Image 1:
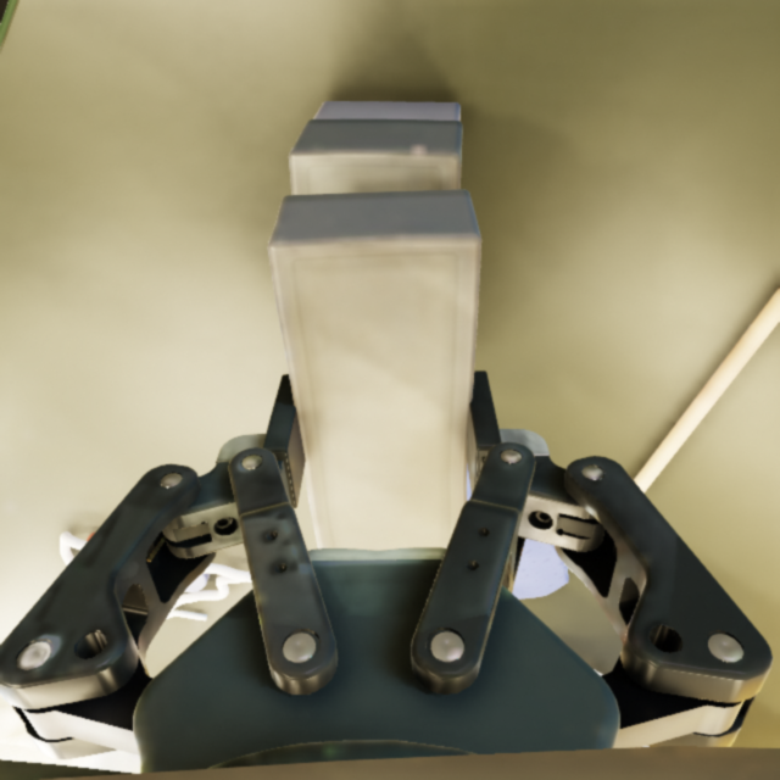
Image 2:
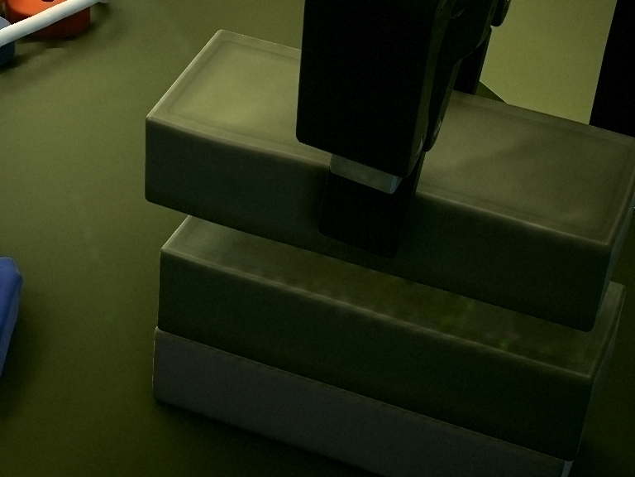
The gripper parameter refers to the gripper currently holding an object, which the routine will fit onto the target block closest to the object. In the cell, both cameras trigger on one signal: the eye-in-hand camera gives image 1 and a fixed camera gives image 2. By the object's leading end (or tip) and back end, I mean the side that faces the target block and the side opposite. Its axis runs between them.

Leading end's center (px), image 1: (384, 376)
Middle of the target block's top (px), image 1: (379, 334)
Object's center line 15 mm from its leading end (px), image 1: (384, 406)
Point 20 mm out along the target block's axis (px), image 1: (372, 370)
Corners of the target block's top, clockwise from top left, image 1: (283, 150), (461, 152), (448, 465), (324, 458)
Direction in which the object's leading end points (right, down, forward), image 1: [-0.01, -0.63, 0.77]
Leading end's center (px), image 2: (389, 215)
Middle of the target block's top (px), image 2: (396, 266)
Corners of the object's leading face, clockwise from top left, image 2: (217, 110), (630, 224), (590, 337), (143, 205)
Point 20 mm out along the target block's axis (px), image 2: (405, 207)
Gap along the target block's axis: 18.4 mm
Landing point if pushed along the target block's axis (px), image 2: (381, 269)
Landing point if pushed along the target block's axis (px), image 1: (390, 343)
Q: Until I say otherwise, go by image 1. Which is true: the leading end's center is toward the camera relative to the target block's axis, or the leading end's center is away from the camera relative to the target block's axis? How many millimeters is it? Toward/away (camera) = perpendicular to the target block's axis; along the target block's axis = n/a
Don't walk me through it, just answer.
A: 2.7 mm away
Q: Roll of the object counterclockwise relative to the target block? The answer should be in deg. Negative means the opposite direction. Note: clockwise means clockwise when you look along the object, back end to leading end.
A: 0.5
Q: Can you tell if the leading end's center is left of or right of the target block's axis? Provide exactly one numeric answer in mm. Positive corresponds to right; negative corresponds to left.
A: 4.3
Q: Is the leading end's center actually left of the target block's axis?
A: No
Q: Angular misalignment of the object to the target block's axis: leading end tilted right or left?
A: Left
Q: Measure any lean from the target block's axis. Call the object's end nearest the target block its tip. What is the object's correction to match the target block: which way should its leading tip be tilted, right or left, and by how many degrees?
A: Right, 6.2 degrees
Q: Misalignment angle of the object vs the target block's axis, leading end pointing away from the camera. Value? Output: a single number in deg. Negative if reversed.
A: 1.7
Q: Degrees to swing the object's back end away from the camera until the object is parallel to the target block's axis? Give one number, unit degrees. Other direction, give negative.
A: 1.7
